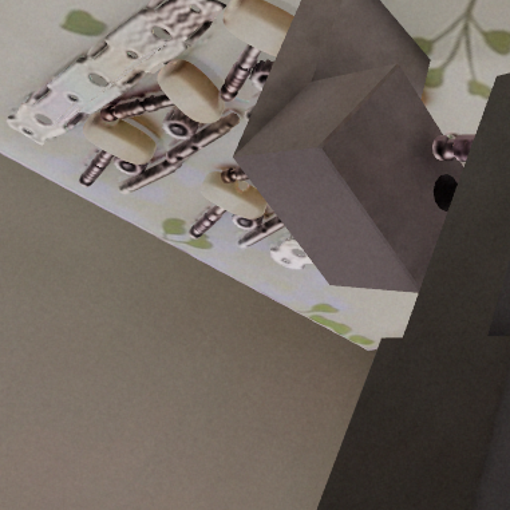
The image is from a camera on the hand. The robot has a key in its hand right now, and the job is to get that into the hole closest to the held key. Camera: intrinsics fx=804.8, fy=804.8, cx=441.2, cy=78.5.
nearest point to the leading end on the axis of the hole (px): (449, 192)
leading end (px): (441, 147)
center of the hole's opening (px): (446, 192)
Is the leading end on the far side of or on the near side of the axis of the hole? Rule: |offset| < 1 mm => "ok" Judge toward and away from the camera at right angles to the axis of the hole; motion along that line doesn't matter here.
near side
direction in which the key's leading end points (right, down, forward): [-0.71, 0.06, 0.70]
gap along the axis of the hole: 0.9 mm
